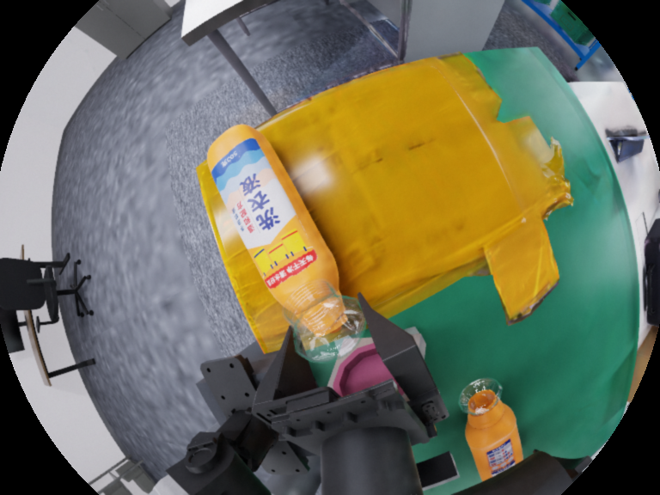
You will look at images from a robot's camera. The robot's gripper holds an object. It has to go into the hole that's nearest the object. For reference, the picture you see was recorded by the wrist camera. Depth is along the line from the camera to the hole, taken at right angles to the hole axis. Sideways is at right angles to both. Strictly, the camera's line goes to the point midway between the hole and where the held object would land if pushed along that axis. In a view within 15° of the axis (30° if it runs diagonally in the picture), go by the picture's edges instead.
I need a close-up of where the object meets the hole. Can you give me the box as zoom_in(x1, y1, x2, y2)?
zoom_in(290, 290, 450, 450)
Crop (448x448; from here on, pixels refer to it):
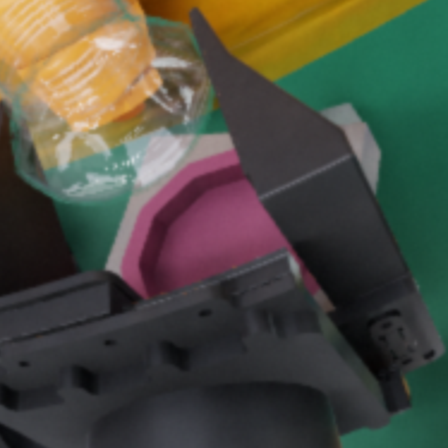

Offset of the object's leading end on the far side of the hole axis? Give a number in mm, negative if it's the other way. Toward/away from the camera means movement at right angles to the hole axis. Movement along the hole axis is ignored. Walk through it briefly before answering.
Leading end at (120, 119), hole at (223, 244)
Gap along the axis ≈ 65.1 mm
Pushed straight in, it lands at (213, 212)
Its miss has a component of 30.2 px away from the camera
Scale that way ≈ 2.22 px/mm
Offset = 30.2 / 2.22 = 13.6 mm
=> 13.6

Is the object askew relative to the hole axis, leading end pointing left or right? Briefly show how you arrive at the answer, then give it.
Leading end at (120, 119)
30 mm back along its center line: (69, 55)
If it were straight, that would be at (63, 59)
The difference has a component of 6.6 px right
At about 3.66 px/mm, that's 6.6 / 3.66 = 1.8 mm
Its rear end leans asin(1.8 / 30) = 3° that way, so its leading end points left
=> left

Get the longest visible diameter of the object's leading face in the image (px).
204 px

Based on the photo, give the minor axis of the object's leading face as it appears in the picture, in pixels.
137 px

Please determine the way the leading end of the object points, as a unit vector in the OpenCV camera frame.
[0.47, 0.78, 0.41]

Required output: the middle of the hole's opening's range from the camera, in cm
23.7 cm

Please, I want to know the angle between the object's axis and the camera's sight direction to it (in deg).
48 degrees

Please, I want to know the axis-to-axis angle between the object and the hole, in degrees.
3 degrees
